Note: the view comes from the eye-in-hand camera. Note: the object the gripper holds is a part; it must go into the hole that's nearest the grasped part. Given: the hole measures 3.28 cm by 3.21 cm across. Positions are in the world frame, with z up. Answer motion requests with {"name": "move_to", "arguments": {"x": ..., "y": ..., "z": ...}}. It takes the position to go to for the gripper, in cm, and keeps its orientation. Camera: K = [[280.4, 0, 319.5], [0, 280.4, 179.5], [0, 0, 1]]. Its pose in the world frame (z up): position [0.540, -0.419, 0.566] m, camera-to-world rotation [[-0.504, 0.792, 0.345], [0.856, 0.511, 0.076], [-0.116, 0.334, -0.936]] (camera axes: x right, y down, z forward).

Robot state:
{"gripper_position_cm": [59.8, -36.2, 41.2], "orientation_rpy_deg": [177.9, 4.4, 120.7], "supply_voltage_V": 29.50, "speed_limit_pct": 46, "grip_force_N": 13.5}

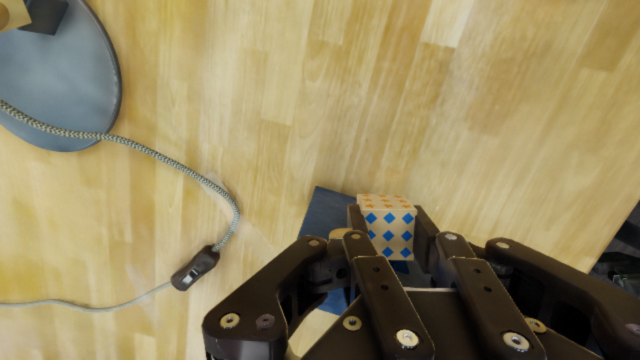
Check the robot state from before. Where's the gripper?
[59.8, -36.2, 41.2]
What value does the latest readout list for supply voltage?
29.50 V
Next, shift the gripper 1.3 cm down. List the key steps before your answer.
Now at [59.8, -36.2, 41.2]
Move by [0.0, 0.0, -1.3]
x: 59.8 + 0.0 = 59.8
y: -36.2 + 0.0 = -36.2
z: 41.2 - 1.3 = 39.9
Answer: {"name": "move_to", "arguments": {"x": 59.8, "y": -36.2, "z": 39.9}}
